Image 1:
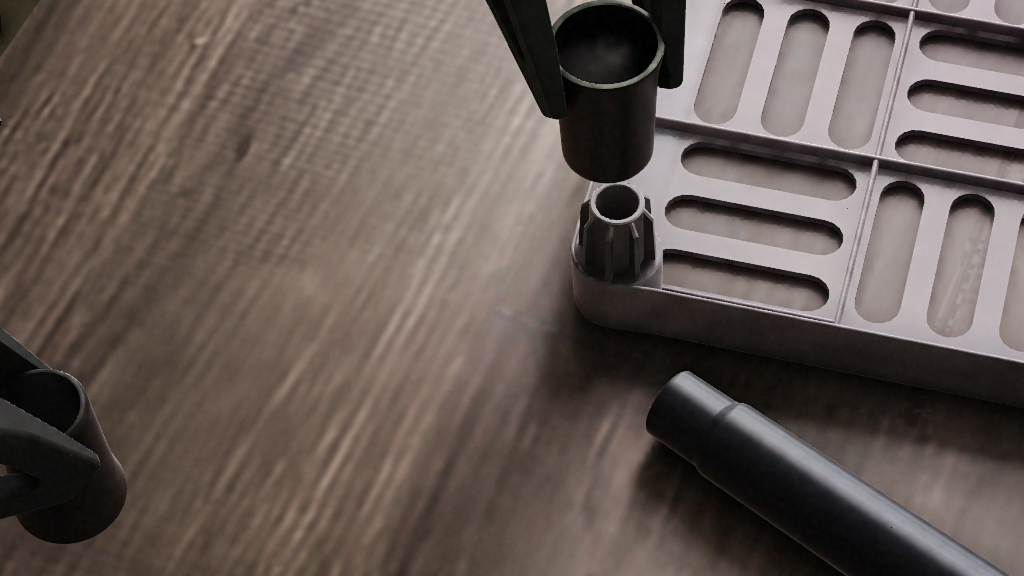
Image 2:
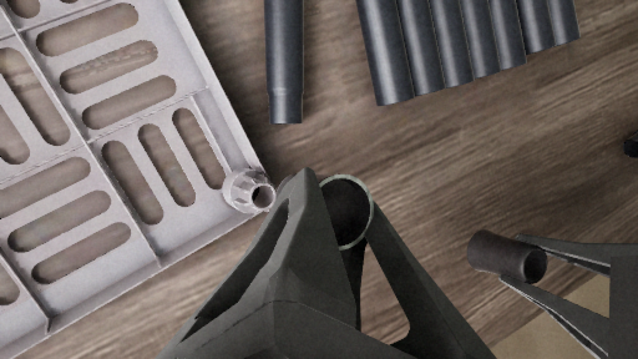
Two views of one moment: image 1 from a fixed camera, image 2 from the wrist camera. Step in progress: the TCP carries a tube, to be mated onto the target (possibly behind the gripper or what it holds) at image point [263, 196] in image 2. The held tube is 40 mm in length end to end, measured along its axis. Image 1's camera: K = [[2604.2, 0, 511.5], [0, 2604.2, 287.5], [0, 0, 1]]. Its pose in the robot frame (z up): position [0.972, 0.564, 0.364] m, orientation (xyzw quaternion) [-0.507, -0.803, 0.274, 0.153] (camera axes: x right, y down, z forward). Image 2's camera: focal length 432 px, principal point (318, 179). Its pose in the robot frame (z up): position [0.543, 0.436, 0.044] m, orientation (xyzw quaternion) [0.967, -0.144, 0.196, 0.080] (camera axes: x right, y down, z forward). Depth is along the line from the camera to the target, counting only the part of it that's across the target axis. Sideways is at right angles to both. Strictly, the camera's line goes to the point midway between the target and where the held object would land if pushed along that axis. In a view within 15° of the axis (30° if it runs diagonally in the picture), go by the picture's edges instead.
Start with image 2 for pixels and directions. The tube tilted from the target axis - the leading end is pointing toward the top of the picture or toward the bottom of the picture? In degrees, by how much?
Down, 0.5°
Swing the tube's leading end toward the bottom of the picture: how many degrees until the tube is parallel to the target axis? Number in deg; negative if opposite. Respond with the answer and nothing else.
-0.5
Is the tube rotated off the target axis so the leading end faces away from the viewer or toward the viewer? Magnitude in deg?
Toward, 1.0°
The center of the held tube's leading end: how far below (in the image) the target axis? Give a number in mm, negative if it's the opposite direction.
-6
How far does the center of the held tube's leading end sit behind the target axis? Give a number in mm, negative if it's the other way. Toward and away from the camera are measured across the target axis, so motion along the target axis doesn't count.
5
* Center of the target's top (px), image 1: (617, 201)
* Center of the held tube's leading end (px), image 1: (607, 150)
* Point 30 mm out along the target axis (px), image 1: (617, 126)
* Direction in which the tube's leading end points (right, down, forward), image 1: [0.04, 0.58, 0.81]
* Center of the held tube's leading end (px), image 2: (298, 197)
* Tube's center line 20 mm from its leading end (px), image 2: (317, 204)
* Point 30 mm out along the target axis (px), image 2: (282, 205)
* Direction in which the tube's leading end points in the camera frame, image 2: [-0.42, -0.10, 0.90]
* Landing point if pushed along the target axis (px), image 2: (277, 189)
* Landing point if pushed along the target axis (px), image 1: (608, 225)
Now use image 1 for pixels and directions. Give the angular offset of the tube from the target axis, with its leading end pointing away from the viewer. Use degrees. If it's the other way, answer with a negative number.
0.9
